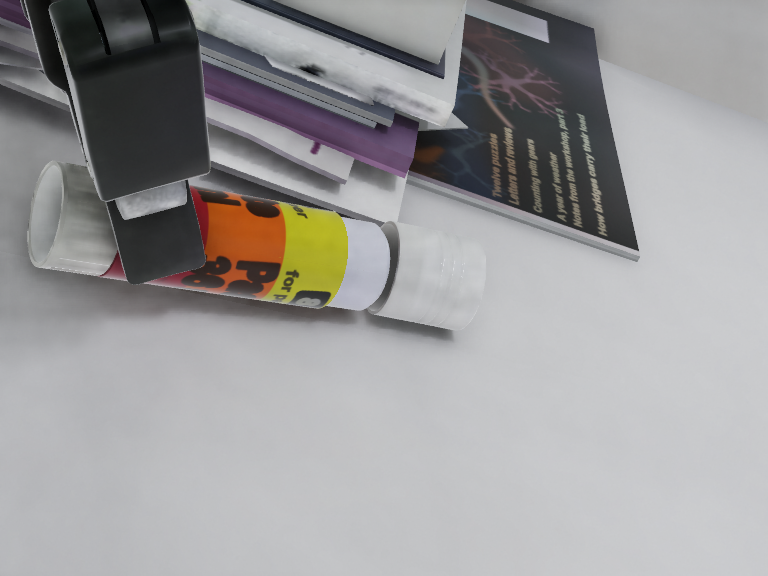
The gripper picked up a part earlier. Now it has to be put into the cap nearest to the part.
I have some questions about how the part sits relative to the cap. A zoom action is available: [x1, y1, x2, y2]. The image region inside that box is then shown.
[70, 70, 440, 440]
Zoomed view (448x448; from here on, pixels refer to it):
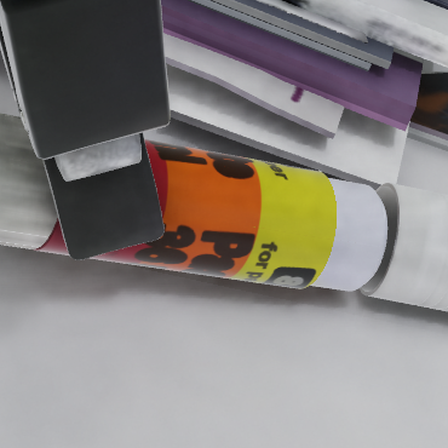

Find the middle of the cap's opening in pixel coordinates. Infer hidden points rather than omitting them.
(376, 238)

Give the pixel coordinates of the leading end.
(363, 239)

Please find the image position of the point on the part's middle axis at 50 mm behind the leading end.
(180, 208)

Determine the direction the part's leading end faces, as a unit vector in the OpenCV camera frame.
[0.85, 0.13, 0.50]

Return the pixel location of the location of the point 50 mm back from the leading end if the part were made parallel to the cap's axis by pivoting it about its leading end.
(170, 200)

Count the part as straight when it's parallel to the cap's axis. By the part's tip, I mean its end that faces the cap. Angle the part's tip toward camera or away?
toward

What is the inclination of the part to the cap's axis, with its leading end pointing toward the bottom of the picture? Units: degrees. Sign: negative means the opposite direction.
-2

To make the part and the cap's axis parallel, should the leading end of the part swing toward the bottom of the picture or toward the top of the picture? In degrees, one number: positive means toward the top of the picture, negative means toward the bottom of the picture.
-2
